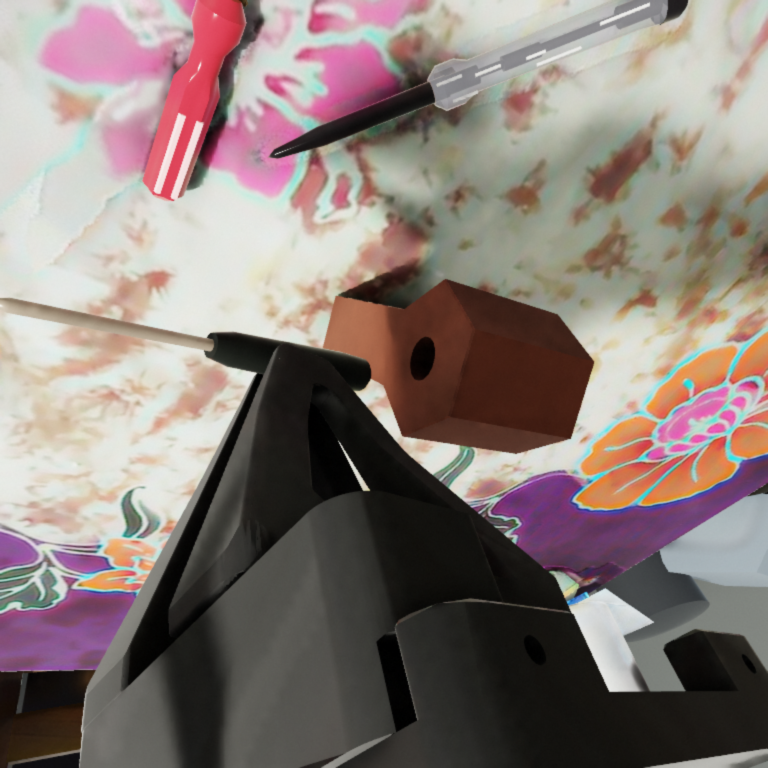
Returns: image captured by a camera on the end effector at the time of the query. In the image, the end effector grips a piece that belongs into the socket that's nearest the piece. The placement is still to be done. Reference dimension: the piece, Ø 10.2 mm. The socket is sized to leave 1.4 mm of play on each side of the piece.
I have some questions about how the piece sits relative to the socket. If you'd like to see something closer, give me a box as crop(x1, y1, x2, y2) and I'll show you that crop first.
crop(310, 310, 470, 470)
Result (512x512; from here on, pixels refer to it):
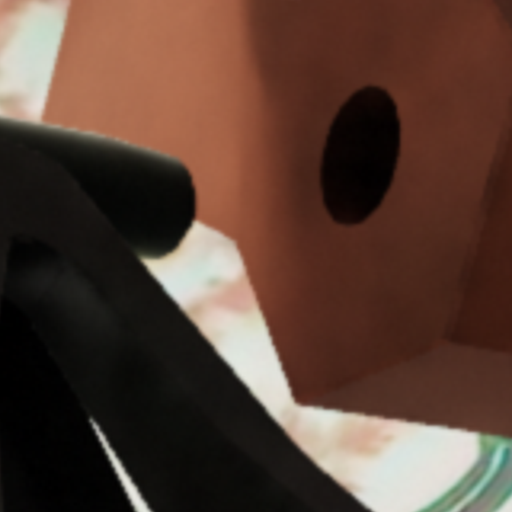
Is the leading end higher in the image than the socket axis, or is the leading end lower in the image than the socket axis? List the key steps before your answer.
Leading end at x=173, y=210, socket at x=359, y=155
Gap along the axis ≈ 15.3 mm
Pushed straight in, it lands at x=317, y=239
Its miss has a component of 90.7 px down in the image
Scale that way ≈ 10.84 px/mm
Offset = 90.7 / 10.84 = 8.4 mm
Answer: Lower
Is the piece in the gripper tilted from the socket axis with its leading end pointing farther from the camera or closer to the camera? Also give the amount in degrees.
18° farther
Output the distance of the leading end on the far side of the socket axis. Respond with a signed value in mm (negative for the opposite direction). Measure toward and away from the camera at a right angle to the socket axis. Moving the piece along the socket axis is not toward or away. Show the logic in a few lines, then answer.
Leading end at x=173, y=210, socket at x=359, y=155
Gap along the axis ≈ 15.3 mm
Pushed straight in, it lands at x=317, y=239
Its miss has a component of 22.7 px farther from the camera
Scale that way ≈ 5.58 px/mm
Offset = 22.7 / 5.58 = 4.1 mm
Answer: 4.1
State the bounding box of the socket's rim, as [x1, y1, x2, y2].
[320, 84, 400, 227]
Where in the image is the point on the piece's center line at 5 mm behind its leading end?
x=132, y=202
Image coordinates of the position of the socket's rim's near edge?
x=397, y=162
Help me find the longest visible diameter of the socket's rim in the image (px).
144
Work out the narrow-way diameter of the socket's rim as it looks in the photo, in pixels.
74
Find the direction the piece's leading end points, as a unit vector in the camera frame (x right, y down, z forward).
[0.68, 0.13, 0.72]
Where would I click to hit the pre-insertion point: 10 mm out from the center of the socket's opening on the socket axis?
x=265, y=133
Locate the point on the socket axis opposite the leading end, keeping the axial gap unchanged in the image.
x=213, y=121
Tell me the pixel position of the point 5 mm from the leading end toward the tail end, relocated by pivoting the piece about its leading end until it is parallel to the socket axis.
x=123, y=199
